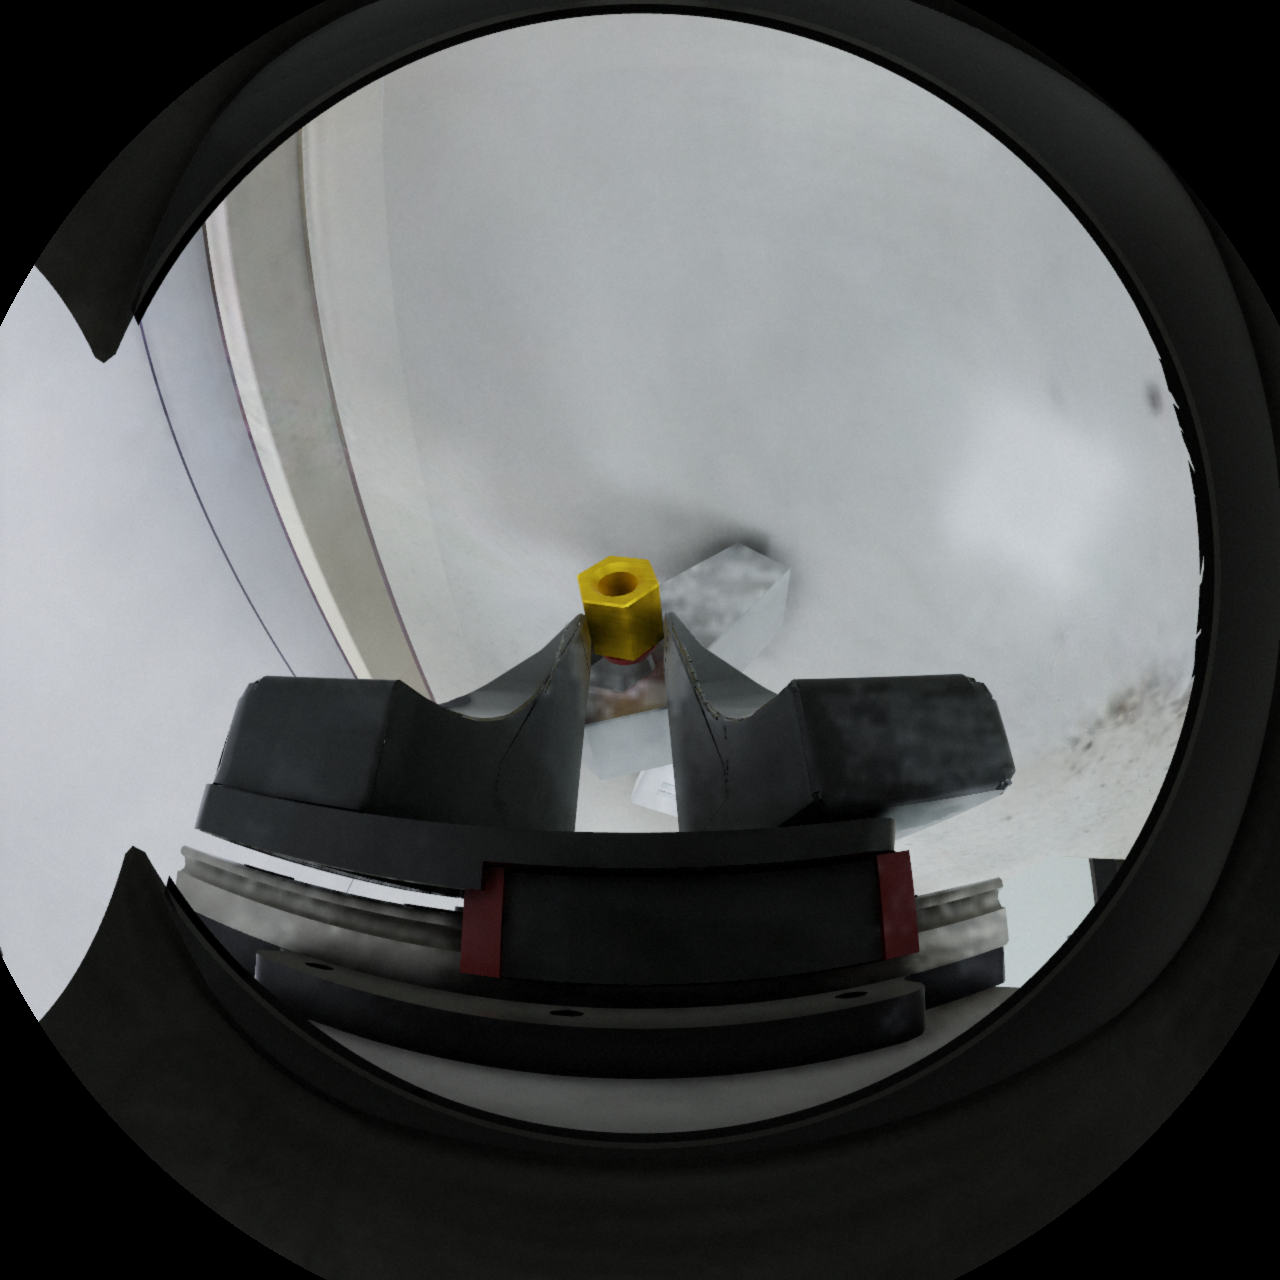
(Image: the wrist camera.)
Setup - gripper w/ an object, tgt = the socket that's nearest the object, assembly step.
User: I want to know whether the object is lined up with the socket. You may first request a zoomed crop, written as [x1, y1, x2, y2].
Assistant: [560, 560, 720, 720]
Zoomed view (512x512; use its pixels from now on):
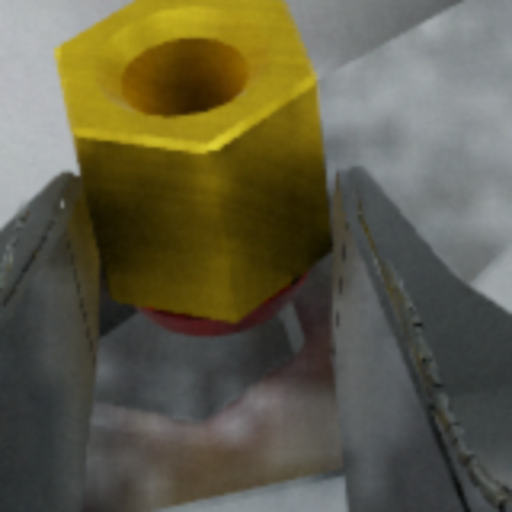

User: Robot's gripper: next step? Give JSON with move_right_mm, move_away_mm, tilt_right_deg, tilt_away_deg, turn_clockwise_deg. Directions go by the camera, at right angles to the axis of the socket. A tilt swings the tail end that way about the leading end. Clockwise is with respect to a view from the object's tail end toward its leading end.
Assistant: {"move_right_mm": -4.9, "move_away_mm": -3.3, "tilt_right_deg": 1, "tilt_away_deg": 0, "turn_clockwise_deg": 0}
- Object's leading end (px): [215, 270]
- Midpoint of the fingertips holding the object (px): [207, 155]
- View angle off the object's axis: 44.8°
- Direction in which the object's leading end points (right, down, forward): [0.10, 0.70, 0.71]
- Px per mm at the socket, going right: 10.0
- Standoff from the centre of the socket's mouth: 2.8 mm
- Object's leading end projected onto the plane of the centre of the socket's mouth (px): [218, 289]
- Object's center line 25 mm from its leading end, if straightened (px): [188, 76]
